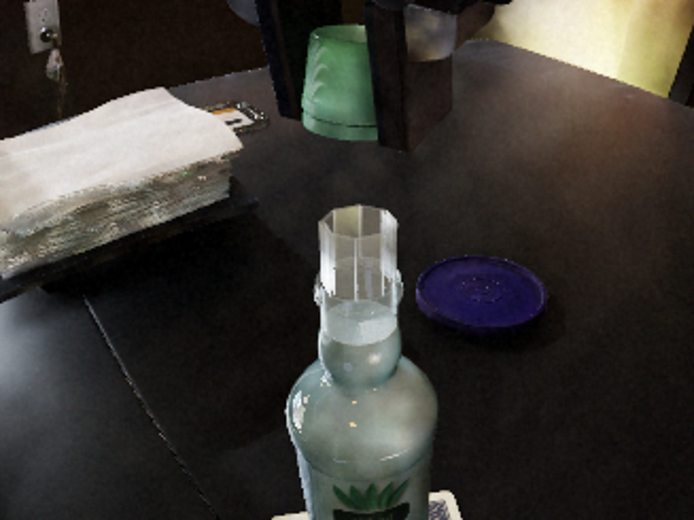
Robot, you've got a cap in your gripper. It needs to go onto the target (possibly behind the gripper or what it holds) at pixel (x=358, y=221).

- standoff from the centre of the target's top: 27.5 mm
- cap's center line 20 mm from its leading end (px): (363, 44)
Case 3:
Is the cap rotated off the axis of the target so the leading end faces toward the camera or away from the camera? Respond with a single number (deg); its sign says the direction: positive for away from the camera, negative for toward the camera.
0
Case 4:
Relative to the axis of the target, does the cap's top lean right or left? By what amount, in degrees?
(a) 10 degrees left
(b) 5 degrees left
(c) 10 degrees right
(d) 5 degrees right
d
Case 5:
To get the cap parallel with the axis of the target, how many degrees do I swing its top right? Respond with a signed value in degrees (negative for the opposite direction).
-5
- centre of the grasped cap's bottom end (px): (354, 123)
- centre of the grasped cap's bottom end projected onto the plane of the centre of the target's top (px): (353, 223)
